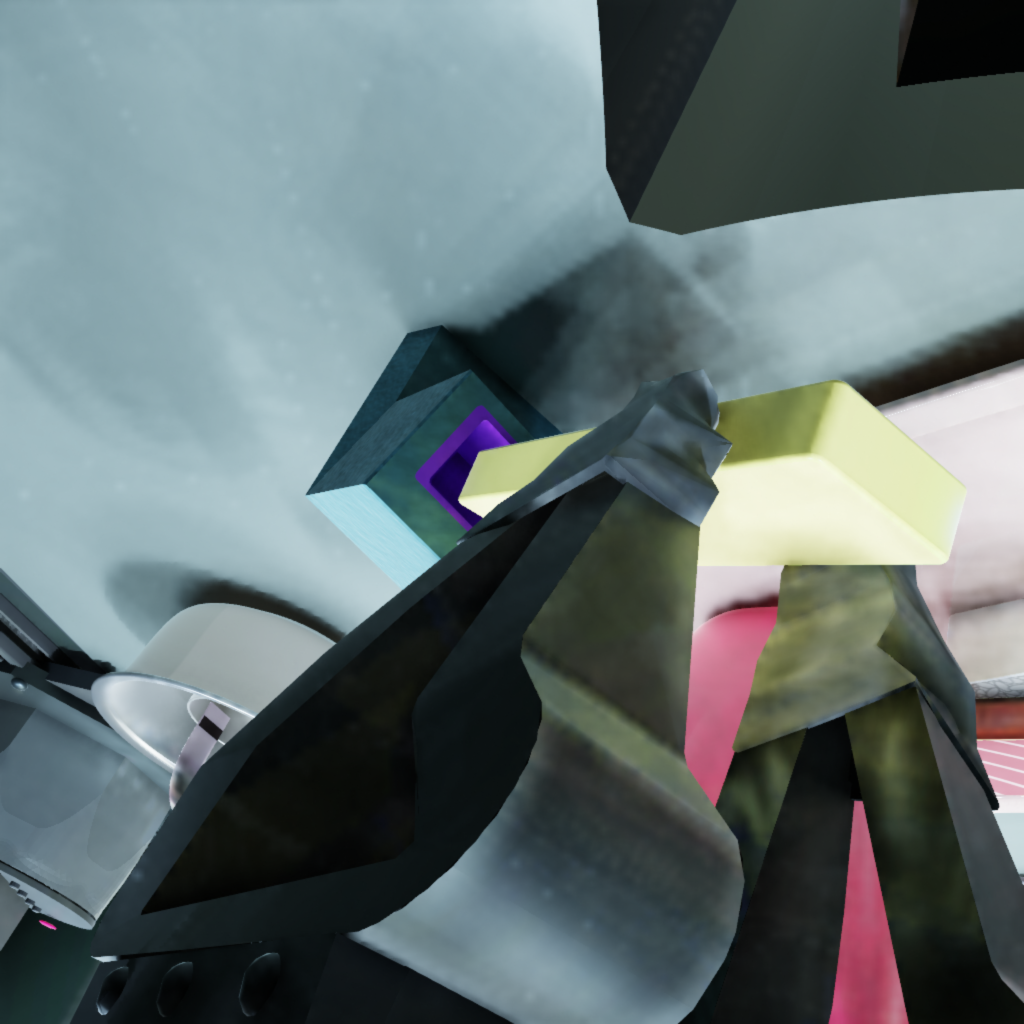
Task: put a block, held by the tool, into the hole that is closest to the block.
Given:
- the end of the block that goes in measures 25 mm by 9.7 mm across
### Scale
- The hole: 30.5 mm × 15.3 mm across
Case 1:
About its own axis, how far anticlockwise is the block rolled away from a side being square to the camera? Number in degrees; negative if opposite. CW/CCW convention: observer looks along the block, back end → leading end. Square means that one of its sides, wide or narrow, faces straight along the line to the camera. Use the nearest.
-32.5

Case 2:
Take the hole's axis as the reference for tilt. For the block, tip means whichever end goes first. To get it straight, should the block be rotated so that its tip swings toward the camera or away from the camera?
Away from the camera

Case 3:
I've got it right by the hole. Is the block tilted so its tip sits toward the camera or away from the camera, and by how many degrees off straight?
Tip toward the camera, 8.4°

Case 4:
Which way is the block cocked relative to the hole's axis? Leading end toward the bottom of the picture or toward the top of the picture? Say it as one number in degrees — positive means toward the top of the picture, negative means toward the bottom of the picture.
-0.7

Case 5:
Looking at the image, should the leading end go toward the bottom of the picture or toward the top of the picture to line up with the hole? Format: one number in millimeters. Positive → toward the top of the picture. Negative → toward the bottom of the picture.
-0.1

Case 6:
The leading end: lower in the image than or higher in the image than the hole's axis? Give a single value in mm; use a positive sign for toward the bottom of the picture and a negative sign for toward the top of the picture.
-0.1

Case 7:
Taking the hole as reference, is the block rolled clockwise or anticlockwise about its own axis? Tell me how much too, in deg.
Anticlockwise, 16.5°

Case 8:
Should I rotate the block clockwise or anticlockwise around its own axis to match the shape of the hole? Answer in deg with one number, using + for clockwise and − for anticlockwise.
+16.5
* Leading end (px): [521, 510]
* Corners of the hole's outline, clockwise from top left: [485, 417], [599, 539], [547, 603], [427, 480]
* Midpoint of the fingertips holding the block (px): [757, 463]
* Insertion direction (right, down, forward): [-0.41, 0.03, 0.91]
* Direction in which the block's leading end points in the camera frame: [-0.54, 0.05, 0.84]
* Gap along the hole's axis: 2.5 mm
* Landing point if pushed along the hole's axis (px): [515, 510]
